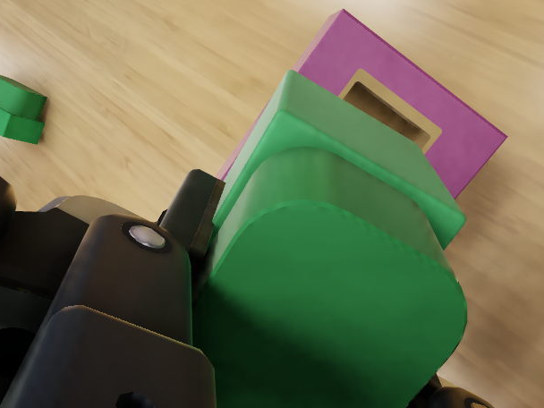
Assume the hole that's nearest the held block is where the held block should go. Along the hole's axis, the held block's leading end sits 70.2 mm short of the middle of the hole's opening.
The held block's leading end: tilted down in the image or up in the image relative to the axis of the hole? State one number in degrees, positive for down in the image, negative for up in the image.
-6
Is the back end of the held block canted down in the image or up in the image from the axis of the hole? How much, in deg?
down, 6°
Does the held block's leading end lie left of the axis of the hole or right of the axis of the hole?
left
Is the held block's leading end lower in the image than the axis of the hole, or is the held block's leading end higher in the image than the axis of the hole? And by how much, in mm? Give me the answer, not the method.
higher, 7.5 mm
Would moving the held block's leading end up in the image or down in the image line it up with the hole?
down
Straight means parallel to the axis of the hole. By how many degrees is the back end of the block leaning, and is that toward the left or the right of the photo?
3°, toward the left.
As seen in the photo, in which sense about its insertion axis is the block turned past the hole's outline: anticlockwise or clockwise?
anticlockwise
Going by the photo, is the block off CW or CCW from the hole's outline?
It's off 6° CCW.
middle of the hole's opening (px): x=336, y=183
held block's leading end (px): x=277, y=228
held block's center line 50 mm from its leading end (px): x=257, y=382
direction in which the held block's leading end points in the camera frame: [0.06, -0.36, 0.93]
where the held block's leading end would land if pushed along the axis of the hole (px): x=278, y=162
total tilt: 6°
